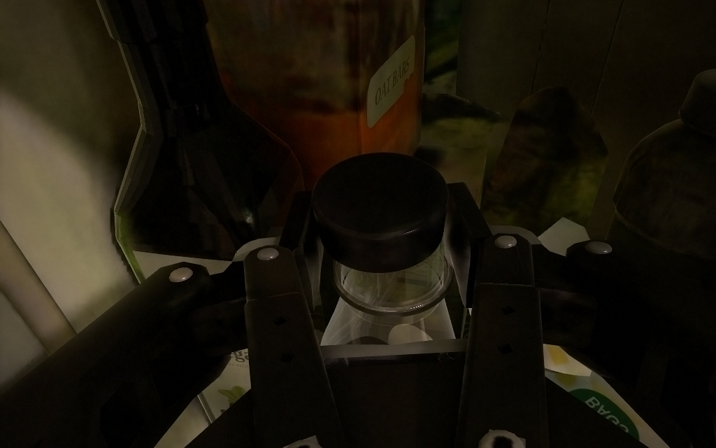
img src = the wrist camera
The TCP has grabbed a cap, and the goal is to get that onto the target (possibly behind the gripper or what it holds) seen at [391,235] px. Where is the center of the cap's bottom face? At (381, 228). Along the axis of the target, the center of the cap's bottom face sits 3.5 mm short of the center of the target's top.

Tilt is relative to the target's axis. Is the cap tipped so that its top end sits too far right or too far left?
left
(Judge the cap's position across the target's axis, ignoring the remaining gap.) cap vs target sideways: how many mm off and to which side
3.3 mm, left
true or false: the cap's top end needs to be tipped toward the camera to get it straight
false
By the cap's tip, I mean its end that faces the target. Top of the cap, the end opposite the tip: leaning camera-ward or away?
Camera-ward
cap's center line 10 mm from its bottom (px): (379, 203)
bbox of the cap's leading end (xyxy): [320, 189, 444, 274]
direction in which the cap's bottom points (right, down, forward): [0.09, 0.74, 0.67]
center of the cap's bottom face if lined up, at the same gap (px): (391, 226)
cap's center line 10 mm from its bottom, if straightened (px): (380, 202)
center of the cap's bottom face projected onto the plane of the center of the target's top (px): (381, 236)
